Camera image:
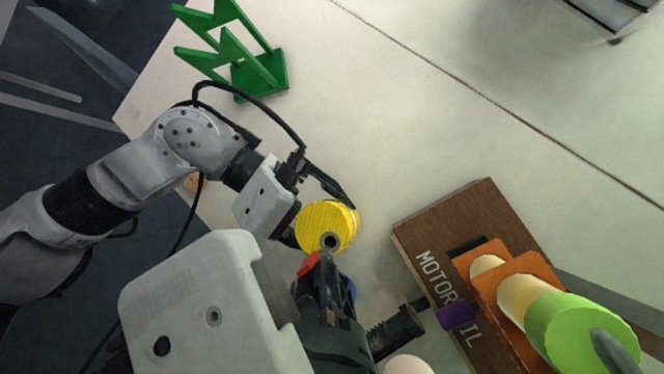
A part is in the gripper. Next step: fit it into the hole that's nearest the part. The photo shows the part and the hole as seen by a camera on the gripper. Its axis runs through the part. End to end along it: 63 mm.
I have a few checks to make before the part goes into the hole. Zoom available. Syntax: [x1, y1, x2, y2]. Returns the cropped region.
[280, 200, 390, 310]
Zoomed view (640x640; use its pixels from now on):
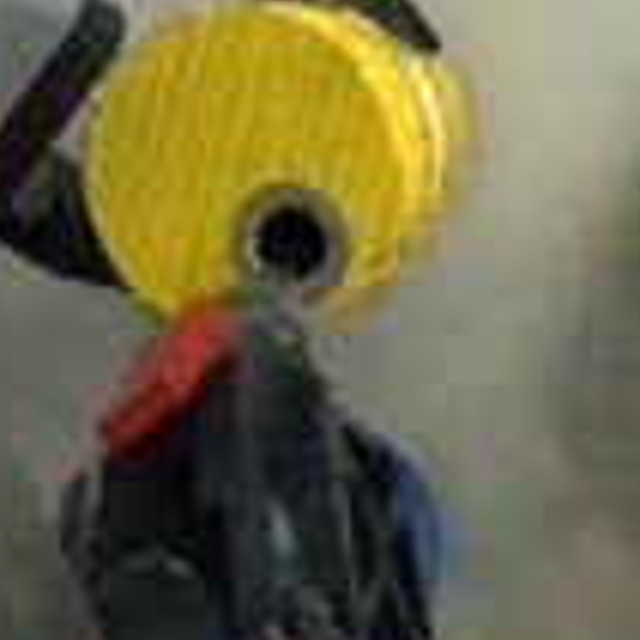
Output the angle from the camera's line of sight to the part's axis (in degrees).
23.8°
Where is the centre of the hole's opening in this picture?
(289, 245)
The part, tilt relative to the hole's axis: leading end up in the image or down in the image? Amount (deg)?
Unclear from this view: probably between 25.0° up and 22.0° down. I'd look again from closer, or from another side.
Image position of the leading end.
(269, 292)
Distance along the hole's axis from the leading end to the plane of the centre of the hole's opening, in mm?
Unclear from this far: about 0 to 18 mm. A closer look would help.
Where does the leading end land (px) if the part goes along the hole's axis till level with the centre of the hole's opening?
(274, 288)
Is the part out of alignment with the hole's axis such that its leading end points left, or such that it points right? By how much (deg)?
Can't tell exactly from this view: probably between 41.0° left and 8.0° right. A closer look or another angle would help.
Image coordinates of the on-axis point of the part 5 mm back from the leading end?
(265, 303)
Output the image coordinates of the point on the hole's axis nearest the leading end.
(284, 249)
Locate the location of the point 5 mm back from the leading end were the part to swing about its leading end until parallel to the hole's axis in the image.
(261, 298)
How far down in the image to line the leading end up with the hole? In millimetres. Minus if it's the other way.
-7.5
